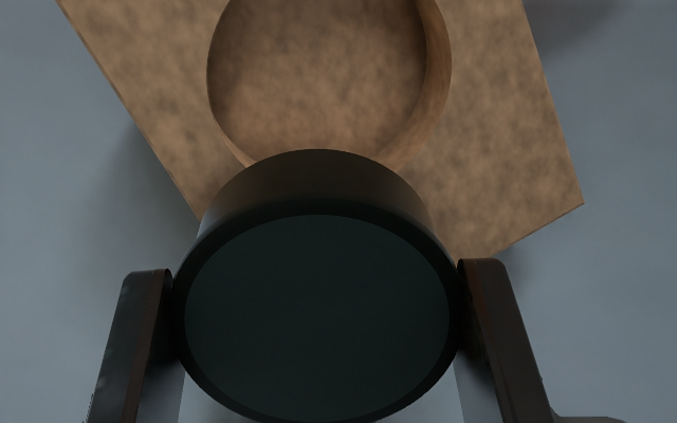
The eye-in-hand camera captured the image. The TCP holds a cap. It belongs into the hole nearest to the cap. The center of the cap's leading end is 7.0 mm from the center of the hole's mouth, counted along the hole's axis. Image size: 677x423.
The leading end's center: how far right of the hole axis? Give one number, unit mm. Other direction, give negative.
-5.1

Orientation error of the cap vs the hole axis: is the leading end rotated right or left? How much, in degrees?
13° right

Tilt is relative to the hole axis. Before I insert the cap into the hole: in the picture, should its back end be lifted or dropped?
Lifted

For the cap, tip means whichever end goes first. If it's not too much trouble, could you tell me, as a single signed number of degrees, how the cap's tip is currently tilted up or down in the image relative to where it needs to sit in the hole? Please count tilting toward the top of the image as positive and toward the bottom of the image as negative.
+7°

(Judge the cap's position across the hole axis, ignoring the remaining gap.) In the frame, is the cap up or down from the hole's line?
It's down from the line in the frame.

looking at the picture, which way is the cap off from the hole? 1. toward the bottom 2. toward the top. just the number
1
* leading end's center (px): (317, 257)
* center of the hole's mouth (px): (334, 79)
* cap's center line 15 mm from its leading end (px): (317, 308)
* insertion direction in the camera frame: [-0.26, -0.38, 0.89]
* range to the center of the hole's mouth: 11.9 cm
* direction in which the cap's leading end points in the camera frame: [-0.03, -0.50, 0.87]
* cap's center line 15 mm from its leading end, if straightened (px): (338, 297)
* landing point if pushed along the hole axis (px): (309, 241)
